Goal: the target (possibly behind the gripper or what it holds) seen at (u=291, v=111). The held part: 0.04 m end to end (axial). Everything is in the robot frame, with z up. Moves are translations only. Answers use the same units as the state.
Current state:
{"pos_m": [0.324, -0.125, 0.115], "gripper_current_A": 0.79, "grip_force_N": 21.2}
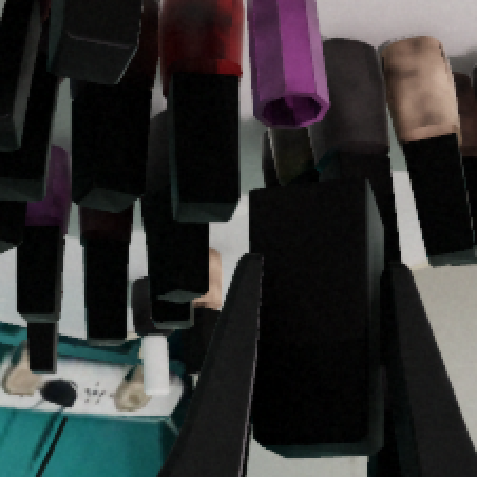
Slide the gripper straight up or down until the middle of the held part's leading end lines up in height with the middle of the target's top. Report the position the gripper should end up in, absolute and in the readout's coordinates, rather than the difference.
[0.324, -0.125, 0.090]
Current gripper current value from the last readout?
0.79 A
